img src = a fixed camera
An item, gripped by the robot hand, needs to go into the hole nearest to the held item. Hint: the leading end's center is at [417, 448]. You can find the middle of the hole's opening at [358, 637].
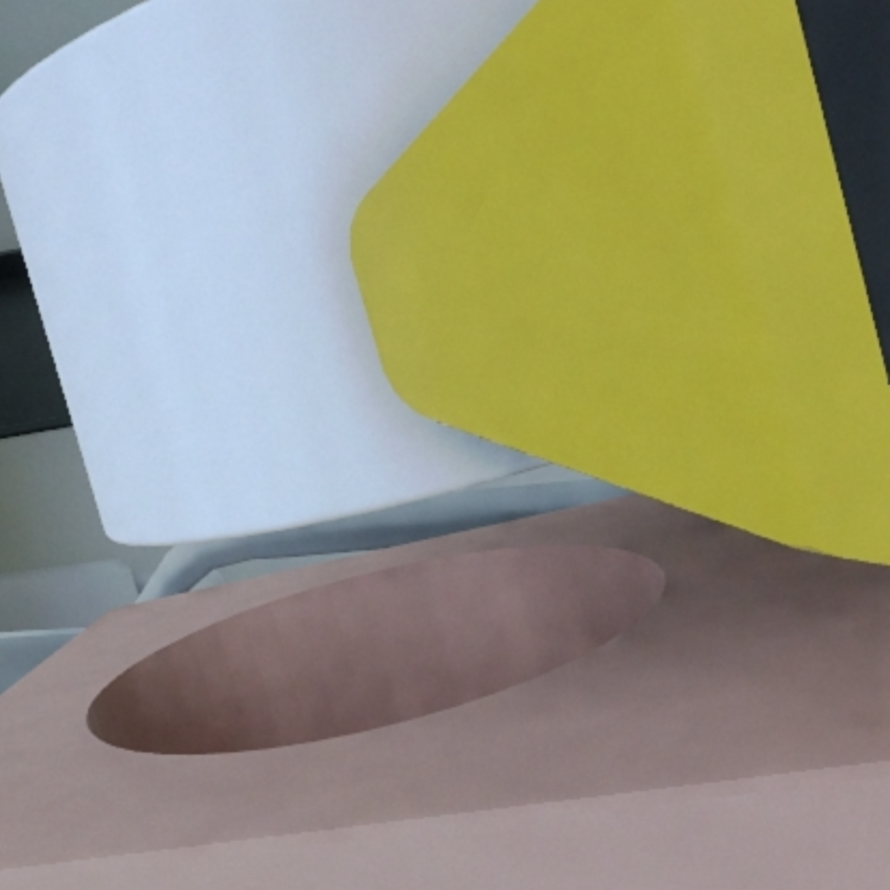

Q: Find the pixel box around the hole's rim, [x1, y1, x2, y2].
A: [86, 545, 664, 754]
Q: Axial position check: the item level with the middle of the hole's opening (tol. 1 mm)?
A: No
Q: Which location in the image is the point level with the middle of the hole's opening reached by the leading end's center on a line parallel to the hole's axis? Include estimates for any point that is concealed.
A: [473, 645]
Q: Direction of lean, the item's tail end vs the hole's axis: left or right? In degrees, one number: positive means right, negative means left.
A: +1
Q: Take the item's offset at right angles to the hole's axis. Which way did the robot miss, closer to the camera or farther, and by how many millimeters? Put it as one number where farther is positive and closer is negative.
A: -14.0 mm
